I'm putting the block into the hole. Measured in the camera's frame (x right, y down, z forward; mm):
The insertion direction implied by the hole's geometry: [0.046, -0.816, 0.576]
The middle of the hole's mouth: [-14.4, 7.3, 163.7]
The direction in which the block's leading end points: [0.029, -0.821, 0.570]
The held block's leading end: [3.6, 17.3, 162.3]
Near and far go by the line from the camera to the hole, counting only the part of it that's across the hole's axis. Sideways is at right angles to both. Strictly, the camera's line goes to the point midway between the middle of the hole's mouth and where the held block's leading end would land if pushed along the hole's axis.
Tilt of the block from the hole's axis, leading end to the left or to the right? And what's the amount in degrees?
left, 1.0 deg

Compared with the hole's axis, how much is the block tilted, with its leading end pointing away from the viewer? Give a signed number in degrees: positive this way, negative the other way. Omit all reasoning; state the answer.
-0.4

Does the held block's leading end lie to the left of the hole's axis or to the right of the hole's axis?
right

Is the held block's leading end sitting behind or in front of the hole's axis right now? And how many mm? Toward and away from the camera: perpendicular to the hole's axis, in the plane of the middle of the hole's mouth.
behind, 3 mm
